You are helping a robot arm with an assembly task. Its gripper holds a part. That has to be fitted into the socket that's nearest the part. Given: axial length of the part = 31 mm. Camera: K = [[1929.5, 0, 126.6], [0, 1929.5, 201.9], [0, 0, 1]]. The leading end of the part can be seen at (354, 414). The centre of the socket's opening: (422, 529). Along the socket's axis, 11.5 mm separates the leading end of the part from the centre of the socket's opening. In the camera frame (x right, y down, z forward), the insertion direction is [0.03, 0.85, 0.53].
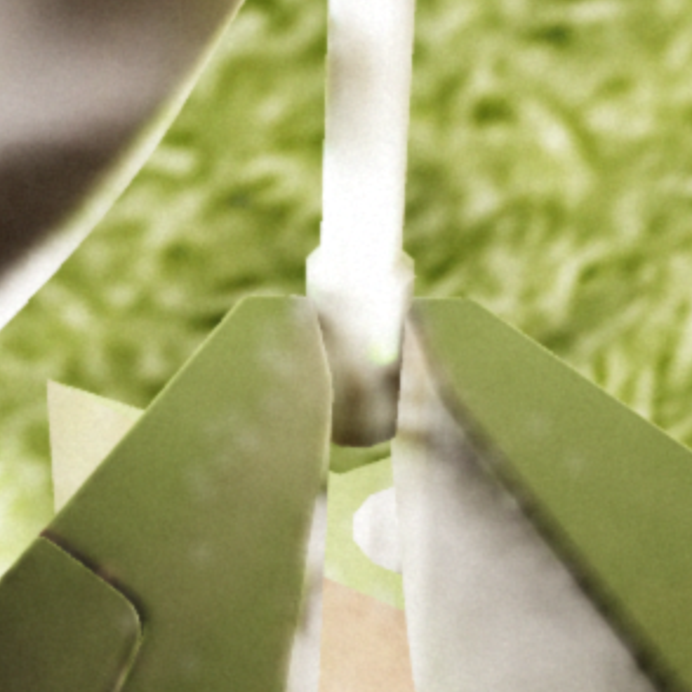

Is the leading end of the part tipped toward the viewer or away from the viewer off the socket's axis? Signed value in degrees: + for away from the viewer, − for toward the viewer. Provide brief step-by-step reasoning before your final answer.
Leading end at (354, 414)
20 mm back along its center line: (366, 111)
If it were straight, that would be at (366, 110)
The difference has a component of 0.9 px toward the viewer
At about 9.53 px/mm, that's 0.9 / 9.53 = 0.1 mm
Its tail end leans asin(0.1 / 20) = 0° that way
Final answer: 0
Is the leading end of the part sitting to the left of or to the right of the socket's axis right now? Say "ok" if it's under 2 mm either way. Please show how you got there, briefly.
Leading end at (354, 414), socket at (422, 529)
Gap along the axis ≈ 11.5 mm
Pushed straight in, it lands at (348, 564)
Its miss has a component of 72.6 px to the left
Scale that way ≈ 16.54 px/mm
Offset = 72.6 / 16.54 = 4.4 mm
Final answer: left
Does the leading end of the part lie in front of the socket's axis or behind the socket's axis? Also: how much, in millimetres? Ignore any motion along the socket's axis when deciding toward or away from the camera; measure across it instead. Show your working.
Leading end at (354, 414), socket at (422, 529)
Gap along the axis ≈ 11.5 mm
Pushed straight in, it lands at (348, 564)
Its miss has a component of 39.9 px toward the viewer
Scale that way ≈ 11.14 px/mm
Offset = 39.9 / 11.14 = 3.6 mm
Final answer: 3.6 mm in front
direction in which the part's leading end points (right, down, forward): [0.03, 0.84, 0.54]
